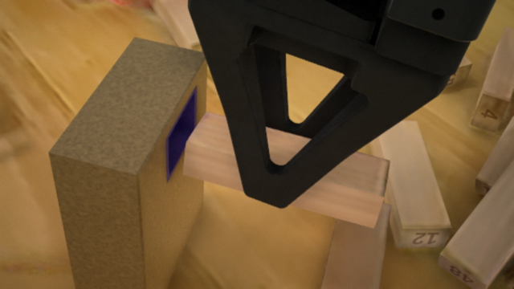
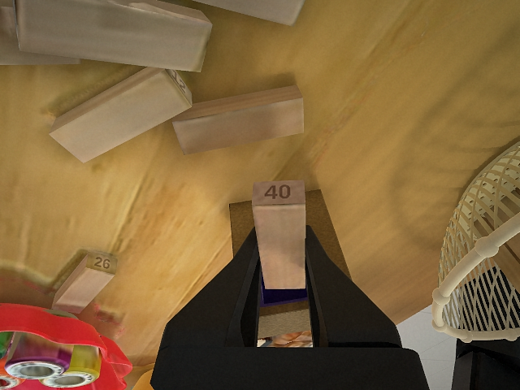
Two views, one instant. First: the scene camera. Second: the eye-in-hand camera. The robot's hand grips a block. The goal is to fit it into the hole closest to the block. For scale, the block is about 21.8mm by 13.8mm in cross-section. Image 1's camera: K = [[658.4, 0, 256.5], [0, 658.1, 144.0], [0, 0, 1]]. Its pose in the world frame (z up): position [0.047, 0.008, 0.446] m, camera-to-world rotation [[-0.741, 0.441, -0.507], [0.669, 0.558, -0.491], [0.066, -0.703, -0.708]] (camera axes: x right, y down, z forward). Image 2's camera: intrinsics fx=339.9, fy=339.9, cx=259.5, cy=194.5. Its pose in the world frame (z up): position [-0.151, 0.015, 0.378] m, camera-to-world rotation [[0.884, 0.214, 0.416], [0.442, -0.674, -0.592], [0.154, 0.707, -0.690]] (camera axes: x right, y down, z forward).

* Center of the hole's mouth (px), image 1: [182, 133]
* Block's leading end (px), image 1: [194, 141]
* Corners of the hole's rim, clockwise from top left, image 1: [194, 90], [194, 128], [169, 176], [168, 138]
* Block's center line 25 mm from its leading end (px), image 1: [263, 161]
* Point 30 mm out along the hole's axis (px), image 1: [266, 153]
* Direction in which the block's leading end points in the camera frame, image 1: [-0.96, -0.26, 0.13]
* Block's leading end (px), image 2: [285, 278]
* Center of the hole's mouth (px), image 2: [284, 285]
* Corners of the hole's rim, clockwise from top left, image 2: [259, 275], [304, 267], [311, 296], [263, 304]
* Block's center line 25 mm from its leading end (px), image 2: [282, 251]
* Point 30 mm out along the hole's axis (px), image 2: [281, 255]
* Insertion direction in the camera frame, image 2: [0.10, 0.68, 0.72]
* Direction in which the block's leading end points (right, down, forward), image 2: [0.09, 0.70, 0.71]
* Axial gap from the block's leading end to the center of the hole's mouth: 4.7 mm
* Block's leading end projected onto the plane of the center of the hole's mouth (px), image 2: [285, 282]
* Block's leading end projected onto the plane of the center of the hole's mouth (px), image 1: [181, 138]
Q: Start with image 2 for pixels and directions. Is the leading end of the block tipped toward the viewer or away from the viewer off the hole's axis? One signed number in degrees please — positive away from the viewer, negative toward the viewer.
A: -1
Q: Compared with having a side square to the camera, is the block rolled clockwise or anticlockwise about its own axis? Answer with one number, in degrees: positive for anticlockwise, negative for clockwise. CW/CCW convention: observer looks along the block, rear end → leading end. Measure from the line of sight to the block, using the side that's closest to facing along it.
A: -3
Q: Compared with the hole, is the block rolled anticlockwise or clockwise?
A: Clockwise
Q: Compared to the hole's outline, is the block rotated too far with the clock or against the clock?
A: with
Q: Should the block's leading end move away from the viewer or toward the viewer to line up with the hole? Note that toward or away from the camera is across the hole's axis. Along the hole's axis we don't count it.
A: Toward
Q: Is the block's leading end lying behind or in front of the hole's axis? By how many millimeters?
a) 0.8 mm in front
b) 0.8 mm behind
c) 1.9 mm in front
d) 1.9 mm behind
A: d
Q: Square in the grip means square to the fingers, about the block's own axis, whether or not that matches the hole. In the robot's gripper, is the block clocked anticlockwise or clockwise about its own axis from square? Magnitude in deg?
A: 0 deg
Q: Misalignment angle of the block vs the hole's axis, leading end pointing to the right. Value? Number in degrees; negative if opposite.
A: -1
